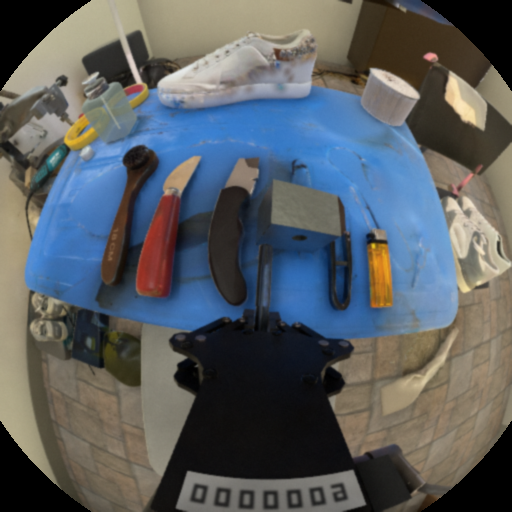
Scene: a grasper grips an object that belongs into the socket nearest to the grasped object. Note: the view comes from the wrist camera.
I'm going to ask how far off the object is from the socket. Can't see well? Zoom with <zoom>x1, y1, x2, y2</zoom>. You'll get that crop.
<zoom>190, 180, 320, 310</zoom>
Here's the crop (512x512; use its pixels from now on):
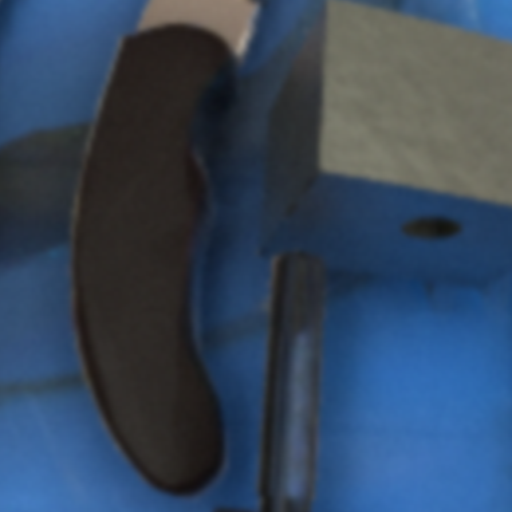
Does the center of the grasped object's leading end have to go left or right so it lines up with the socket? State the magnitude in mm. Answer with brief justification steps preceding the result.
Leading end at [299, 257], socket at [431, 228]
Gap along the axis ≈ 5.5 mm
Pushed straight in, it lands at [301, 232]
Its miss has a component of 130.3 px left
Scale that way ≈ 4.88 px/mm
Offset = 130.3 / 4.88 = 26.7 mm
So: right, 26.7 mm
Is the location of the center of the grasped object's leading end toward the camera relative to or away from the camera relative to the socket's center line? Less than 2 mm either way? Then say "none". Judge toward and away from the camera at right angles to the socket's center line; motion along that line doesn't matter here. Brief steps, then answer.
Leading end at [299, 257], socket at [431, 228]
Gap along the axis ≈ 5.5 mm
Pushed straight in, it lands at [301, 232]
Its miss has a component of 8.2 px away from the camera
Scale that way ≈ 1.79 px/mm
Offset = 8.2 / 1.79 = 4.6 mm
So: away
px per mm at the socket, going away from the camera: 1.9
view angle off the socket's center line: 68°
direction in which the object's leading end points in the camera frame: [0.08, -0.96, 0.28]
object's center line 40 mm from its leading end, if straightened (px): [286, 451]
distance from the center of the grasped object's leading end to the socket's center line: 27.1 mm
